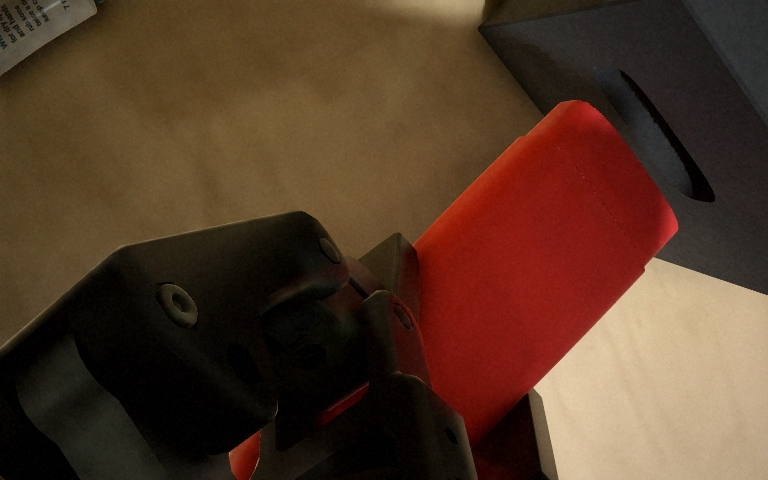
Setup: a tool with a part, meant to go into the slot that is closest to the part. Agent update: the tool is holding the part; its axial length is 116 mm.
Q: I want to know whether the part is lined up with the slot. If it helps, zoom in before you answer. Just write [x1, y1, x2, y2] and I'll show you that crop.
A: [290, 0, 730, 440]
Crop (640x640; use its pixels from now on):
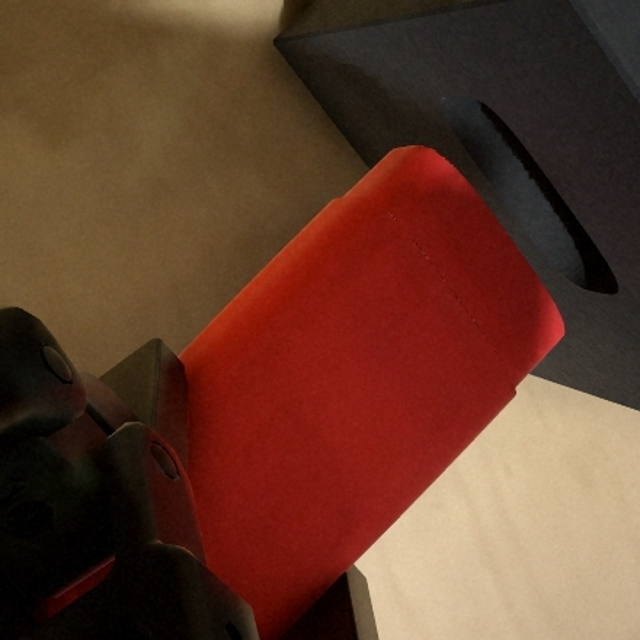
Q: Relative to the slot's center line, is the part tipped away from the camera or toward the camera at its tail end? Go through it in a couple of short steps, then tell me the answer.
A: If it were straight, the part would be seen about 72° from end-on
It's seen about 63° from end-on
Its tail end leans 72 - 63 = 9° toward the camera, so its leading end points away from the camera
Answer: Toward
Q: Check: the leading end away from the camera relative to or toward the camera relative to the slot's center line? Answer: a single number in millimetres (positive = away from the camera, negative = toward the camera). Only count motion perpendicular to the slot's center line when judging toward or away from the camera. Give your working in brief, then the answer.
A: Leading end at (478, 242), slot at (529, 197)
Gap along the axis ≈ 13.6 mm
Pushed straight in, it lands at (539, 186)
Its miss has a component of 14.8 px toward the camera
Scale that way ≈ 2.31 px/mm
Offset = 14.8 / 2.31 = 6.4 mm
Answer: -6.4
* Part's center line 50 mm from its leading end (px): (265, 459)
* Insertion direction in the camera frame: [0.73, -0.67, 0.07]
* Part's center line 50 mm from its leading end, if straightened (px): (250, 456)
